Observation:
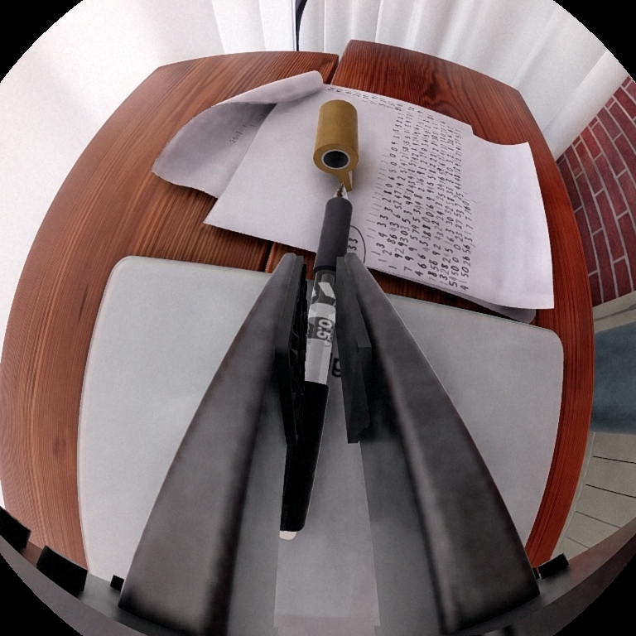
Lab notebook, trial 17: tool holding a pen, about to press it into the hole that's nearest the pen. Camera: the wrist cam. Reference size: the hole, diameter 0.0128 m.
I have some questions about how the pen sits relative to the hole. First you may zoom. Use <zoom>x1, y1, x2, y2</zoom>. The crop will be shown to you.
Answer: <zoom>270, 110, 420, 260</zoom>
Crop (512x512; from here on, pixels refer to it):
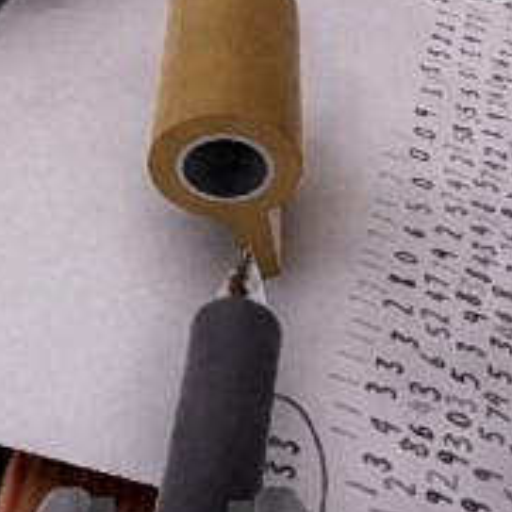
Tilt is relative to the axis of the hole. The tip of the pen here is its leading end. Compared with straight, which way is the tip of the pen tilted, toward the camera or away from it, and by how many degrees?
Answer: Away from the camera, 8°
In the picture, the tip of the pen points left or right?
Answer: right
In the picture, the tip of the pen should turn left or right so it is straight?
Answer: left
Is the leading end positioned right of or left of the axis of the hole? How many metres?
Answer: Right, 0.0039 m
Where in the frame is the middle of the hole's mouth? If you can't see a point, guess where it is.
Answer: (225, 169)
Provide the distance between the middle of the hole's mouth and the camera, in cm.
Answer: 14.7 cm
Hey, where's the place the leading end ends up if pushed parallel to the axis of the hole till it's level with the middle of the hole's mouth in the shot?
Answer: (251, 171)
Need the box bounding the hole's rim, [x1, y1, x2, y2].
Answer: [182, 139, 267, 197]
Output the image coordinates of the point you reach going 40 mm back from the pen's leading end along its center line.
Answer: (214, 469)
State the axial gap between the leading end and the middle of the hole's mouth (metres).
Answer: 0.0161 m
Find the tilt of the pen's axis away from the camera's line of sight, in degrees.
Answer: 40 degrees
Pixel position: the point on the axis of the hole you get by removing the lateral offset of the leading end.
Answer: (221, 245)
